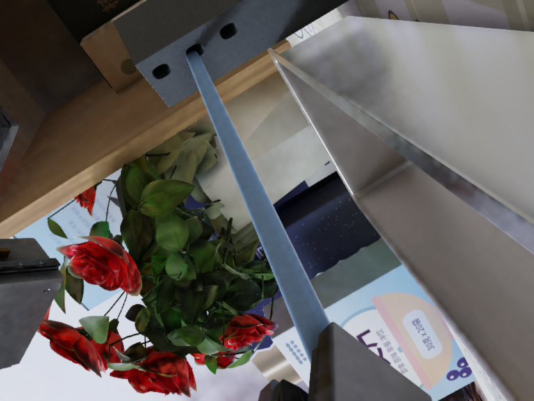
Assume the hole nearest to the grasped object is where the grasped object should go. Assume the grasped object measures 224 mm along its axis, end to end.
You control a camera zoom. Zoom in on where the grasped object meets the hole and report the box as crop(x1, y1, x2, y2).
crop(160, 30, 260, 130)
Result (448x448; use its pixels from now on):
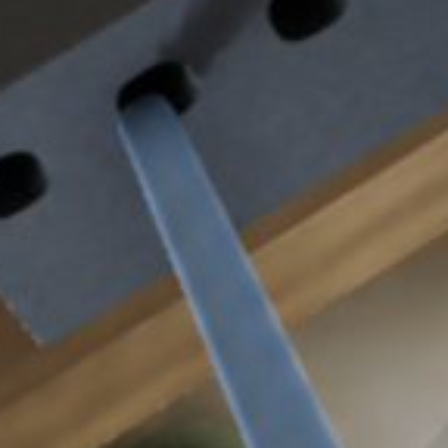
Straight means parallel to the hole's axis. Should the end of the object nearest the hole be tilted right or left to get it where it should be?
left
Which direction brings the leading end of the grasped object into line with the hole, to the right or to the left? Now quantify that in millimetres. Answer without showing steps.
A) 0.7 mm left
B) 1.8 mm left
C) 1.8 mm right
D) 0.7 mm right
C
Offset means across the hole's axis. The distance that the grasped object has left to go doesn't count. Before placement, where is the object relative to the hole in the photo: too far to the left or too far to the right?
It's too far to the left.
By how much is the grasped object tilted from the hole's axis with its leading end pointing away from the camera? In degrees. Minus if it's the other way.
23
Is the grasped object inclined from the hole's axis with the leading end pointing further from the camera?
yes
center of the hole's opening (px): (157, 96)
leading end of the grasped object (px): (146, 118)
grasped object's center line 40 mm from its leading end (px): (246, 342)
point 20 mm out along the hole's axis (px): (251, 261)
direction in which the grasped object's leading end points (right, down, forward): [-0.28, -0.60, 0.75]
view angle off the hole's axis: 49 degrees
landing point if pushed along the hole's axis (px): (139, 106)
